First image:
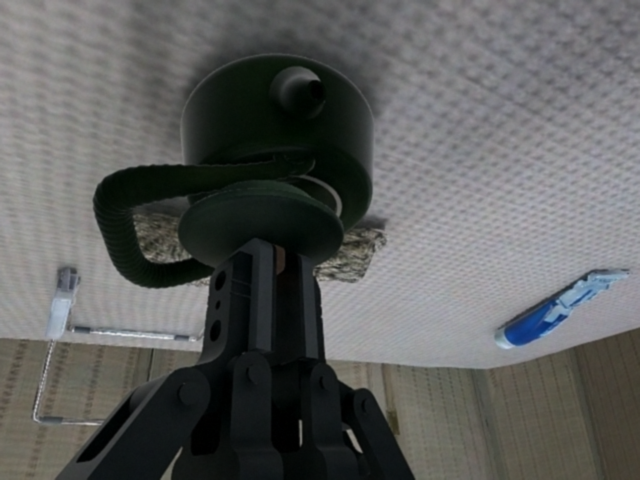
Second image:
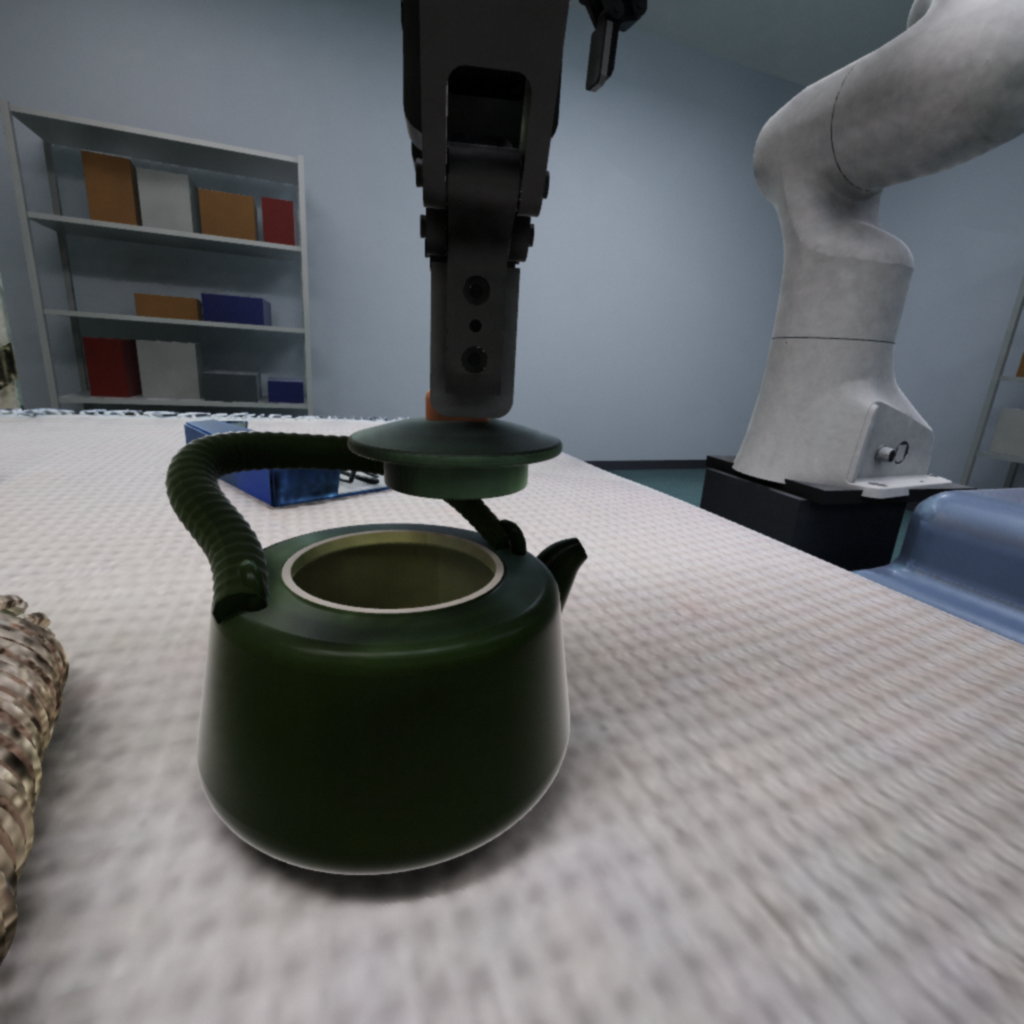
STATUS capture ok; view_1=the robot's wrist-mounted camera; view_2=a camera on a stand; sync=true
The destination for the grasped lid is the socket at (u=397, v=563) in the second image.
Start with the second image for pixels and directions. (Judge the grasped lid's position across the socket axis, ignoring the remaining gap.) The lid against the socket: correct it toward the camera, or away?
toward the camera
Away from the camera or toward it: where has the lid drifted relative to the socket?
Away from it
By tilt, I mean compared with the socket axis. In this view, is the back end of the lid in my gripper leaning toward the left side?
Yes
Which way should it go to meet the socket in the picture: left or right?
Left
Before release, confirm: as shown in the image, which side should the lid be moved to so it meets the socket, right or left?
Left
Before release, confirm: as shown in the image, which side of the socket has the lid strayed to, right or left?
Right
